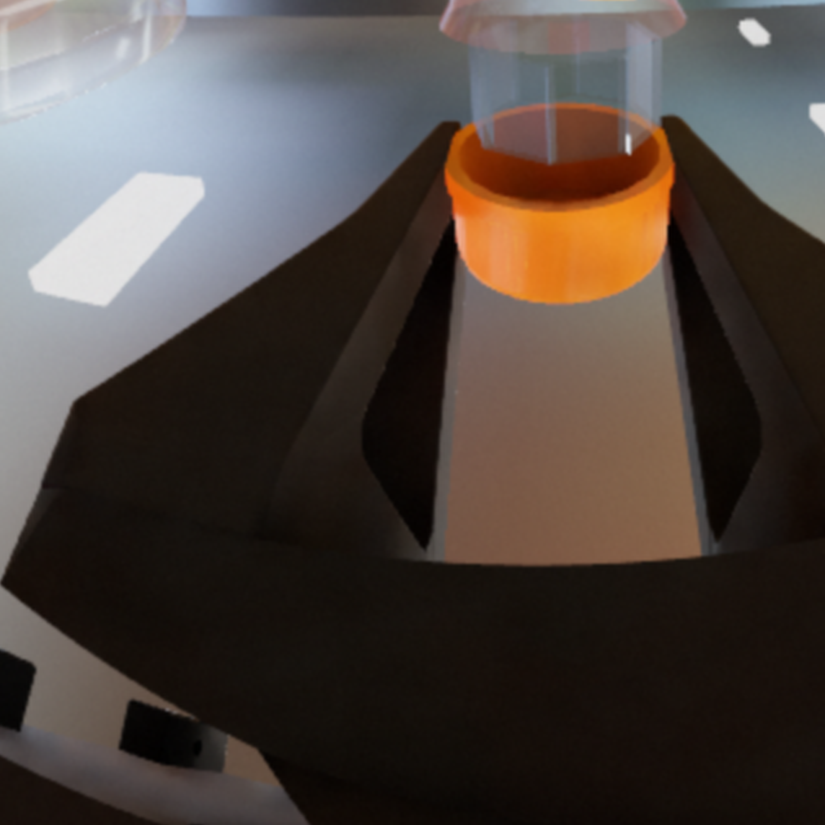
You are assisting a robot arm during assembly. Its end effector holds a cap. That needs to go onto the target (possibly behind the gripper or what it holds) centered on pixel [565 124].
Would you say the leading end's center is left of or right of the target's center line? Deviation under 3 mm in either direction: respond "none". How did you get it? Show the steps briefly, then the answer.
Leading end at (559, 150), target at (565, 124)
Gap along the axis ≈ 2.8 mm
Pushed straight on, it lands at (558, 131)
Its miss has a component of 6.8 px left
Scale that way ≈ 7.3 px/mm
Offset = 6.8 / 7.3 = 0.9 mm
Final answer: none

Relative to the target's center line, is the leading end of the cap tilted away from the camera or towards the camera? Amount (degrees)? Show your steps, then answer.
Leading end at (559, 150)
10 mm back along its center line: (561, 210)
If it were straight, that would be at (561, 213)
The difference has a component of 2.3 px away from the camera
At about 3.34 px/mm, that's 2.3 / 3.34 = 0.7 mm
Its back end leans asin(0.7 / 10) = 4° that way, so its leading end points towards the camera
Final answer: Towards, 4 degrees

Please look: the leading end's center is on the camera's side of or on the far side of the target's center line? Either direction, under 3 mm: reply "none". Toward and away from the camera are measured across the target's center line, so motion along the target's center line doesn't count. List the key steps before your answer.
Leading end at (559, 150), target at (565, 124)
Gap along the axis ≈ 2.8 mm
Pushed straight on, it lands at (558, 131)
Its miss has a component of 6.4 px towards the camera
Scale that way ≈ 2.77 px/mm
Offset = 6.4 / 2.77 = 2.3 mm
Final answer: none
